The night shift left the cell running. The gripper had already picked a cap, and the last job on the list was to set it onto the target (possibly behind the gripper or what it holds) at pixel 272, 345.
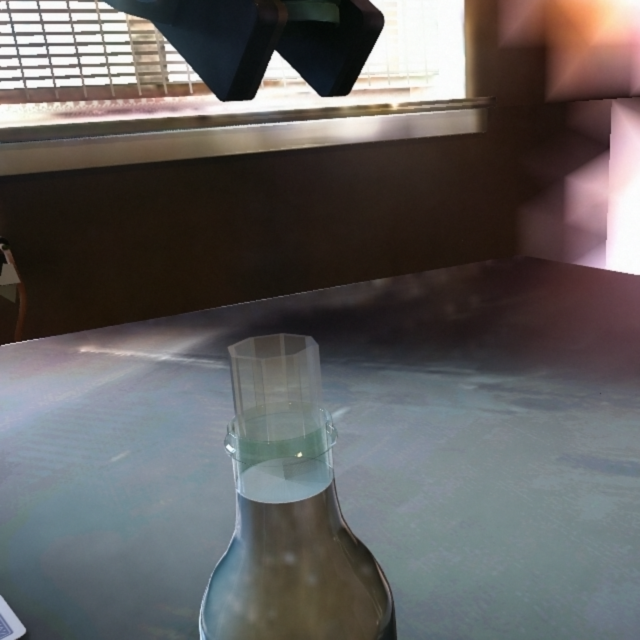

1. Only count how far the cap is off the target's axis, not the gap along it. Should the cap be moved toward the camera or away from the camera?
toward the camera
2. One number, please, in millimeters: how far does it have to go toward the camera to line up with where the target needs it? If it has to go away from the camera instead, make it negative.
+12.8 mm
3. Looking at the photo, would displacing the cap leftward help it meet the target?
Yes
